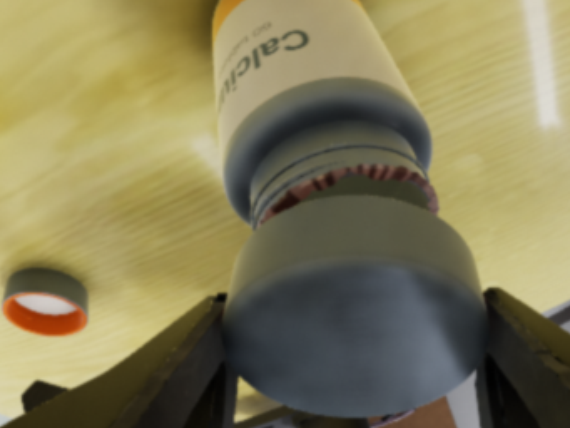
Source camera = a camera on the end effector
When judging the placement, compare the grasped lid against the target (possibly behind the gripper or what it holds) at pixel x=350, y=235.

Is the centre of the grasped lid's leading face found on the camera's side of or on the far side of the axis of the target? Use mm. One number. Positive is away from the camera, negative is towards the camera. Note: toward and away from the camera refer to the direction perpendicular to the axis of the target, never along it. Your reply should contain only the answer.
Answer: 4.3
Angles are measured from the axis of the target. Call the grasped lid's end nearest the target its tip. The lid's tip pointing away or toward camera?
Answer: away
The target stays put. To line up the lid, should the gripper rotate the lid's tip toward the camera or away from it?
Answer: Rotate the tip 16° toward the camera.
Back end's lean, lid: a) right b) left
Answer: b
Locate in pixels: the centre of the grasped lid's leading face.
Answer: (355, 293)
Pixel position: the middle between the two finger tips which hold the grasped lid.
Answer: (354, 318)
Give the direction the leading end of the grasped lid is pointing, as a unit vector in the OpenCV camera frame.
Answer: [0.00, -0.58, 0.82]
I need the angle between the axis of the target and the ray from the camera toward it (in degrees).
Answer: 55°
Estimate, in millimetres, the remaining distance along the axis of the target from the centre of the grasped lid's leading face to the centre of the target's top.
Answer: 11.3 mm
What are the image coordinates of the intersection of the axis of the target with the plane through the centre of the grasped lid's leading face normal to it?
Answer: (364, 279)
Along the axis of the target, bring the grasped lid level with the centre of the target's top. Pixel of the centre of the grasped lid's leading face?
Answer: (342, 249)
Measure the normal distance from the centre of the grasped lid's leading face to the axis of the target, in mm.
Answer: 5.1 mm
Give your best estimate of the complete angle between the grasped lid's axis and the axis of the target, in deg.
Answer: 19°
